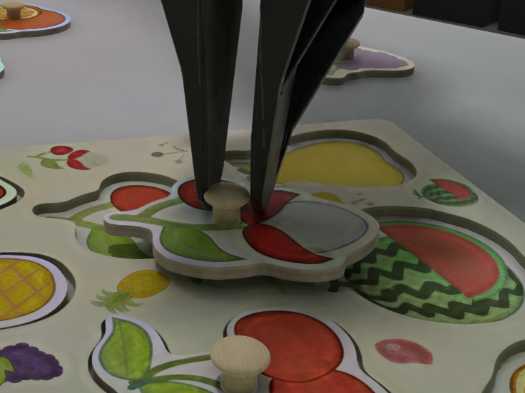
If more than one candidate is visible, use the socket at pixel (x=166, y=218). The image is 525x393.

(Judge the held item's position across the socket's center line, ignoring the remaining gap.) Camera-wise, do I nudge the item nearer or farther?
farther

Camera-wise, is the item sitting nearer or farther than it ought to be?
nearer

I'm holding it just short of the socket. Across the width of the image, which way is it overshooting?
To the right.
